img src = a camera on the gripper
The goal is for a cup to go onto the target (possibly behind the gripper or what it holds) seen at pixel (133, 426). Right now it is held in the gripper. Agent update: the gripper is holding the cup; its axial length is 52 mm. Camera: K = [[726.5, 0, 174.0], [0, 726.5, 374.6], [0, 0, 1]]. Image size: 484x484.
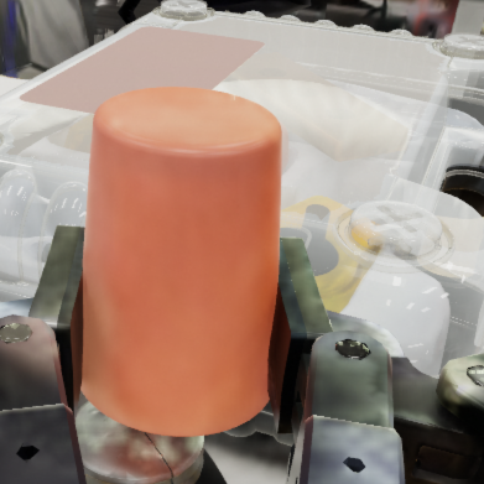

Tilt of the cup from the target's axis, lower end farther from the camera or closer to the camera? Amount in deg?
closer, 1°
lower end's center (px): (175, 370)
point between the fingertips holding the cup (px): (177, 271)
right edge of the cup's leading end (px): (274, 373)
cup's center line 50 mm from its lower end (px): (186, 127)
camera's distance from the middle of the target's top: 15.8 cm
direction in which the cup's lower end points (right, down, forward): [-0.04, 0.78, 0.62]
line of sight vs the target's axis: 46°
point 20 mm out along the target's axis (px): (133, 354)

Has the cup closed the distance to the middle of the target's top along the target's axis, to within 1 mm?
no
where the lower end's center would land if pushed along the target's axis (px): (172, 426)
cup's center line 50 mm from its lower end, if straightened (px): (185, 129)
